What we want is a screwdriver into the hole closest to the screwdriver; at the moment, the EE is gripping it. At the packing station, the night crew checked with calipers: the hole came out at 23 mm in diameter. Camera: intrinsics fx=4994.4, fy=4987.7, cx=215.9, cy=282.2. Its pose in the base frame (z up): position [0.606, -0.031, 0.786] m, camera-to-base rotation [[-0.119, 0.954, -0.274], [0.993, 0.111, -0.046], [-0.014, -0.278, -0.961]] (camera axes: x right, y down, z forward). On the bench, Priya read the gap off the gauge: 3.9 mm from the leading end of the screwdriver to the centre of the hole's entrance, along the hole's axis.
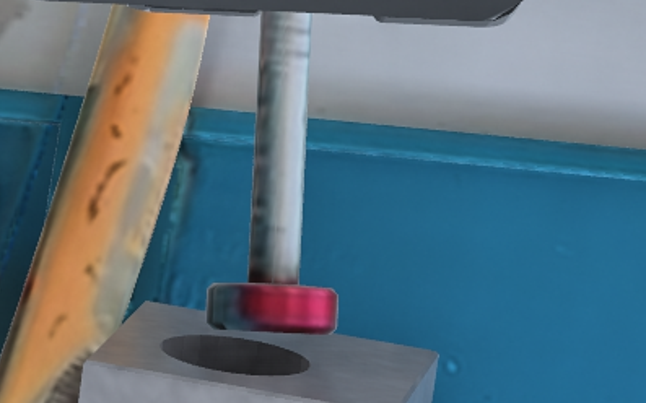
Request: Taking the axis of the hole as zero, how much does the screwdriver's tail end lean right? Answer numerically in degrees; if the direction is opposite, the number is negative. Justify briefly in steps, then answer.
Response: Leading end at (270, 332)
30 mm back along its center line: (280, 134)
If it were straight, that would be at (297, 139)
The difference has a component of 17.6 px left
At about 6.62 px/mm, that's 17.6 / 6.62 = 2.7 mm
Its tail end leans asin(2.7 / 30) = 5° that way, so its leading end points right
=> -5
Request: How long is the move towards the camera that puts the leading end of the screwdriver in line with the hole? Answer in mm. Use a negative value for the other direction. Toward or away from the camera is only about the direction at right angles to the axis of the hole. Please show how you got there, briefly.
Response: Leading end at (270, 332), hole at (235, 355)
Gap along the axis ≈ 3.9 mm
Pushed straight in, it lands at (267, 356)
Its miss has a component of 3.1 px away from the camera
Scale that way ≈ 1.54 px/mm
Offset = 3.1 / 1.54 = 2.0 mm
=> 2.0
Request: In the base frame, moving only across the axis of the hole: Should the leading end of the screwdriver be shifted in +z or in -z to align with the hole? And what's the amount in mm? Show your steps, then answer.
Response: Move right ≈ -4.8 mm, along [0.02, 1.00, -0.04]
Move away from the camera ≈ -2.0 mm, along [-0.48, -0.03, -0.88]
z: -4.8 × -0.04 + -2.0 × -0.88 = 2.0 mm
=> 2.0 mm +z
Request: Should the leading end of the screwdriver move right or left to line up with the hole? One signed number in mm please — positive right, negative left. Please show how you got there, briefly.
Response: Leading end at (270, 332), hole at (235, 355)
Gap along the axis ≈ 3.9 mm
Pushed straight in, it lands at (267, 356)
Its miss has a component of 31.9 px right
Scale that way ≈ 6.6 px/mm
Offset = 31.9 / 6.6 = 4.8 mm
=> -4.8
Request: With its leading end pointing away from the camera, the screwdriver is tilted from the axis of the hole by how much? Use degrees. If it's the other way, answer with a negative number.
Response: -13
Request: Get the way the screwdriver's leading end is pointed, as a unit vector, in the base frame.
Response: [0.96, 0.06, -0.27]
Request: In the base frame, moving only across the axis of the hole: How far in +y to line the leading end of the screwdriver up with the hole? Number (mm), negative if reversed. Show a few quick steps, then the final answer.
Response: Move right ≈ -4.8 mm, along [0.02, 1.00, -0.04]
Move away from the camera ≈ -2.0 mm, along [-0.48, -0.03, -0.88]
y: -4.8 × 1.0 + -2.0 × -0.03 = -4.7 mm
=> -4.7
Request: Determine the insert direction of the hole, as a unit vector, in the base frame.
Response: [0.88, -0.03, -0.48]
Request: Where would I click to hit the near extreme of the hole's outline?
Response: (232, 373)
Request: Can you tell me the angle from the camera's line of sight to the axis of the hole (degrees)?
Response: 76
